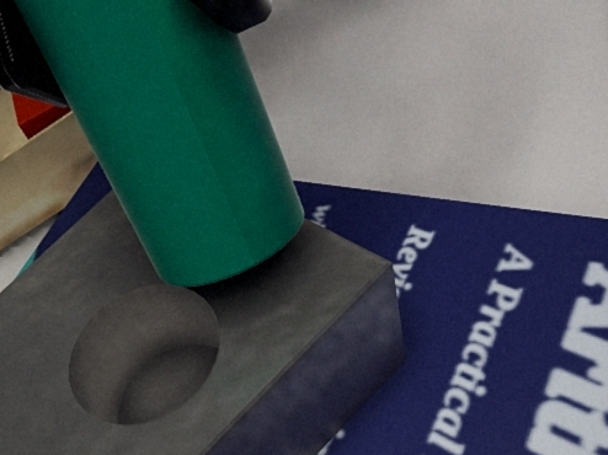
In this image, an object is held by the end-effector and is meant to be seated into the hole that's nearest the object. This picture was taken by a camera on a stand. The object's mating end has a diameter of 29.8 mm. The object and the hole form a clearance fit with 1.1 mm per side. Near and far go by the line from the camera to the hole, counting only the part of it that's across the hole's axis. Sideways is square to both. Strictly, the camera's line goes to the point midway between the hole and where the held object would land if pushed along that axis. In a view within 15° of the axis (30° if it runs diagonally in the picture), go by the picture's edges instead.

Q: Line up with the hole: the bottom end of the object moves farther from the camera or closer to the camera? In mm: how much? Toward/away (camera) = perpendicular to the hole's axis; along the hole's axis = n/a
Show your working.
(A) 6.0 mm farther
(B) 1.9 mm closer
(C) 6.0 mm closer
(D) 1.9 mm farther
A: Bottom at [230, 244], hole at [141, 350]
Gap along the axis ≈ 7.0 mm
Pushed straight in, it lands at [240, 266]
Its miss has a component of 23.0 px farther from the camera
Scale that way ≈ 3.83 px/mm
Offset = 23.0 / 3.83 = 6.0 mm
Final answer: C
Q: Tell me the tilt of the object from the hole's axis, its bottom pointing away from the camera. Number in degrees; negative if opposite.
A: -24
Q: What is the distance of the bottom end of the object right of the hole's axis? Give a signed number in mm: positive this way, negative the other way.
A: +25.0
